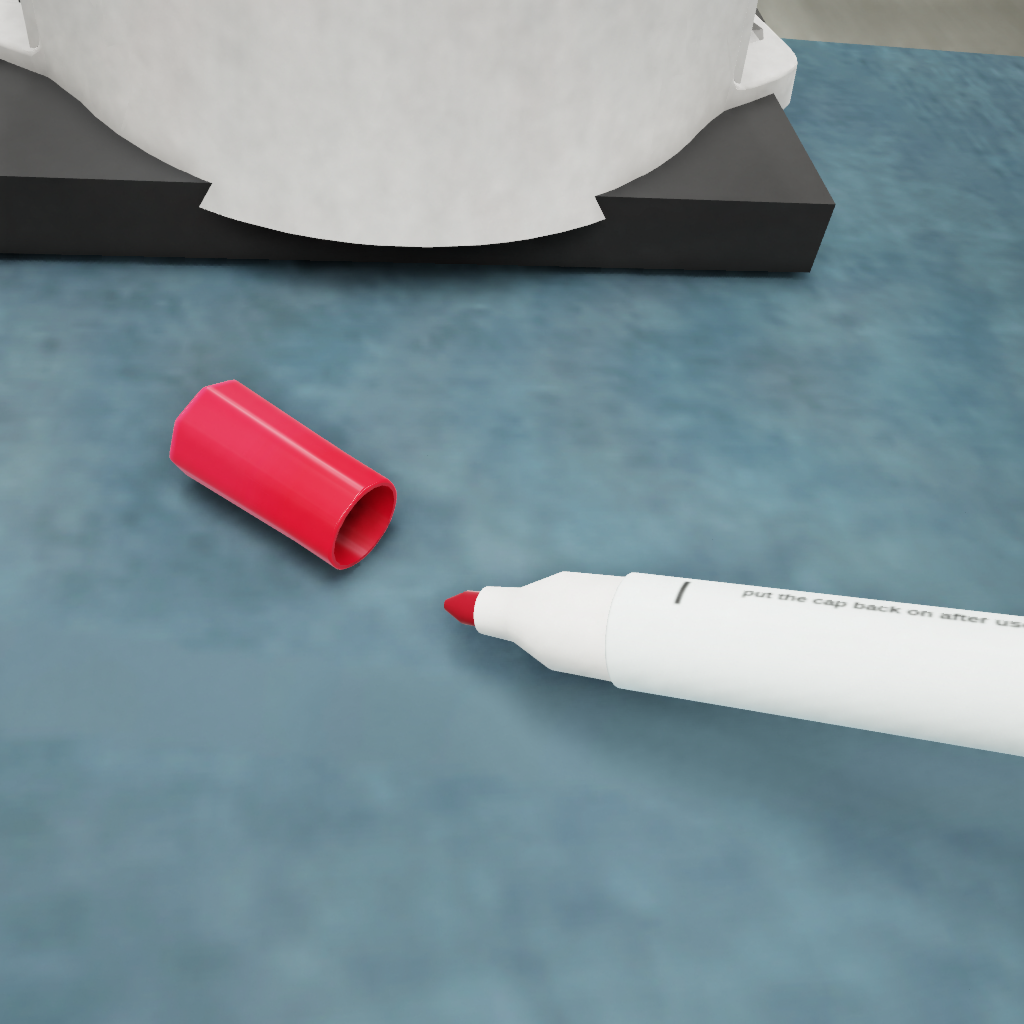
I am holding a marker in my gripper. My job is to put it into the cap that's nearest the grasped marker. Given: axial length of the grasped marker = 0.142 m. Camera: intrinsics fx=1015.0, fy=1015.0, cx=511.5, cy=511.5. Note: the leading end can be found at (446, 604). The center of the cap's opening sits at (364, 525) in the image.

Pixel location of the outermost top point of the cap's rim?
(389, 487)

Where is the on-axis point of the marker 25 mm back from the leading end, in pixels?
(618, 628)

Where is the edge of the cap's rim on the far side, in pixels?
(380, 536)

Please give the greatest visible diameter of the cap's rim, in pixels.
91

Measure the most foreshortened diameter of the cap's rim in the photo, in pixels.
39

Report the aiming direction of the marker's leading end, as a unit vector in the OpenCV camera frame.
[-0.89, -0.08, 0.45]

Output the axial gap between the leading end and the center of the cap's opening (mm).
19

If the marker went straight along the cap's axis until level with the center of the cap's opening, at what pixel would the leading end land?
(341, 536)

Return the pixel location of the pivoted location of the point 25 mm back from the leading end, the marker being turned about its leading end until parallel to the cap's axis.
(601, 704)

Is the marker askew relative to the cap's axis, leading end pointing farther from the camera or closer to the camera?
farther

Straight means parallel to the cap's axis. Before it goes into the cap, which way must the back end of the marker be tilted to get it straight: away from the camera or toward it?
The back end must be tilted 13° away from the camera.

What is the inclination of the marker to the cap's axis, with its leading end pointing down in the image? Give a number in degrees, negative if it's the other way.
21

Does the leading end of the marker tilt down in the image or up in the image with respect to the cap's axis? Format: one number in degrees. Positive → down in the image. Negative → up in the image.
21

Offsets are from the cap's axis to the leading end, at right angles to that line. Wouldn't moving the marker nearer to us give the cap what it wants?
No

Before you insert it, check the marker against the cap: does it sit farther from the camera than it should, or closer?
Closer
